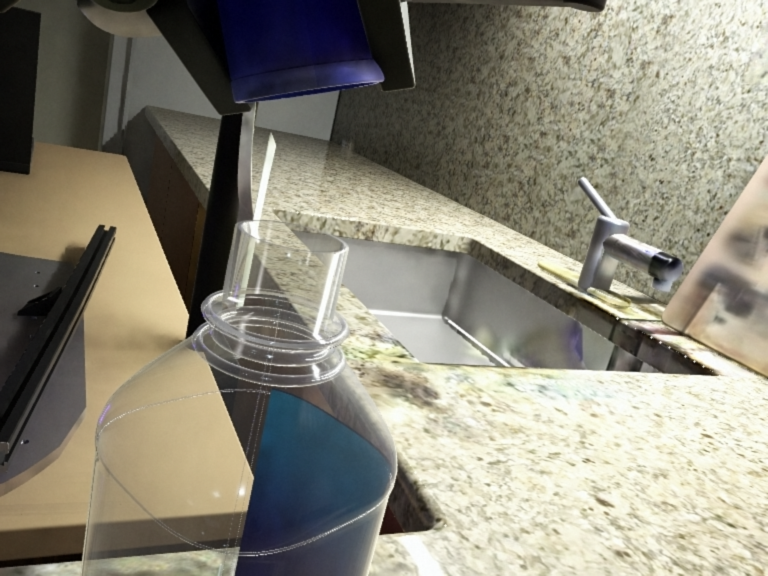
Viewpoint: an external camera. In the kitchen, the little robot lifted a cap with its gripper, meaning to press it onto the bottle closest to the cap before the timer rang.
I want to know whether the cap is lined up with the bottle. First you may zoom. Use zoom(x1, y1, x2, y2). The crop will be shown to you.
zoom(110, 0, 490, 380)
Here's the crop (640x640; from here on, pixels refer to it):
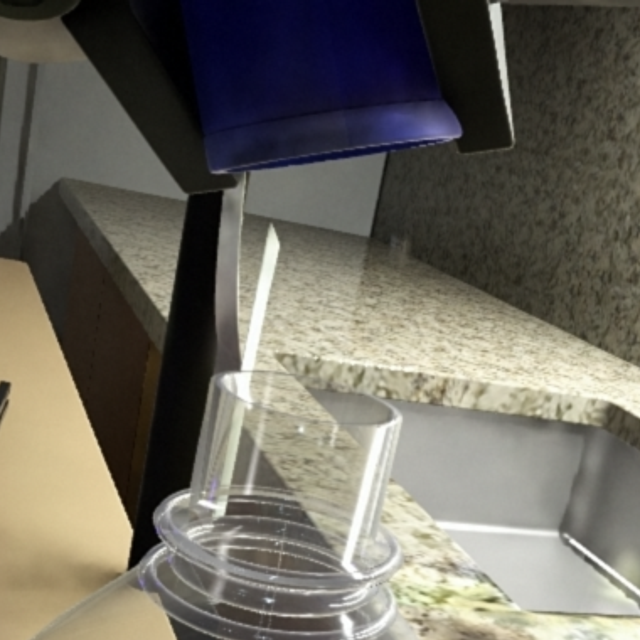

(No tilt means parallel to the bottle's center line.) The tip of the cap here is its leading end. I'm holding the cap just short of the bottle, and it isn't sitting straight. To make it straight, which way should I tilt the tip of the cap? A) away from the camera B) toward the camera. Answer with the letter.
A

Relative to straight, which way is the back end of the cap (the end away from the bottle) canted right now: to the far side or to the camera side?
Far side

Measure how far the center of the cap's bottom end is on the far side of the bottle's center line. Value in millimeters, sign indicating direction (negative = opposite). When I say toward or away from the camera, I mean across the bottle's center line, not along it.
-2.0

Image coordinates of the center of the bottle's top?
x=307, y=397

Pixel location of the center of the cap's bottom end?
x=337, y=155

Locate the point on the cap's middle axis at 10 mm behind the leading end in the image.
x=323, y=68

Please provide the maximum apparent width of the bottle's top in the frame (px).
197

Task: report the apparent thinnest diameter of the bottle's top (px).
44

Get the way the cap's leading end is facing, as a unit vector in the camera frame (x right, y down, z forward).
[0.14, 0.96, 0.26]

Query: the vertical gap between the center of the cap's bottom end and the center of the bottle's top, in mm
30.6

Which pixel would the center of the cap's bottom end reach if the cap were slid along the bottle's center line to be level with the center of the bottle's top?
x=291, y=397

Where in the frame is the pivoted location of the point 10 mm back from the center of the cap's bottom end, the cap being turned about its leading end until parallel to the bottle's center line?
x=353, y=70
